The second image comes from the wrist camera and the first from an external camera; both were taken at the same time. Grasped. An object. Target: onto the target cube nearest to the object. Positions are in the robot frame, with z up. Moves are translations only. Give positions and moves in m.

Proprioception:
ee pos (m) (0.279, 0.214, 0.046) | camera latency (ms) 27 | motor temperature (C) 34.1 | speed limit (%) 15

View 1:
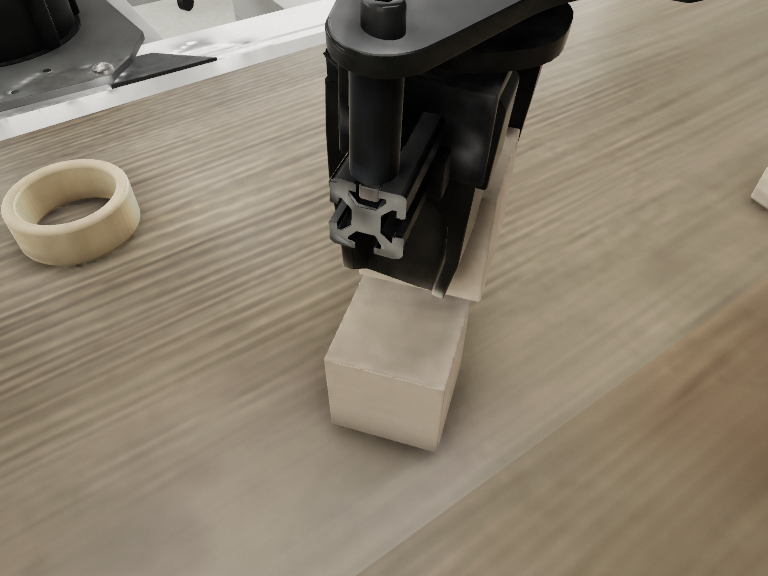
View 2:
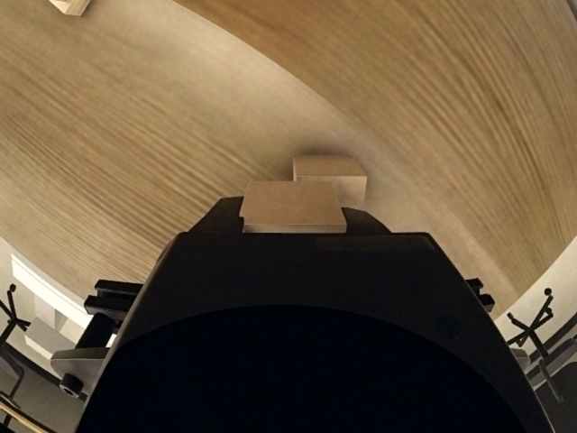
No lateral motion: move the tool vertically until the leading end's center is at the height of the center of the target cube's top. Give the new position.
(0.279, 0.214, 0.034)
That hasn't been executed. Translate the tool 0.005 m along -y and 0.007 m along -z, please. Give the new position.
(0.279, 0.209, 0.039)
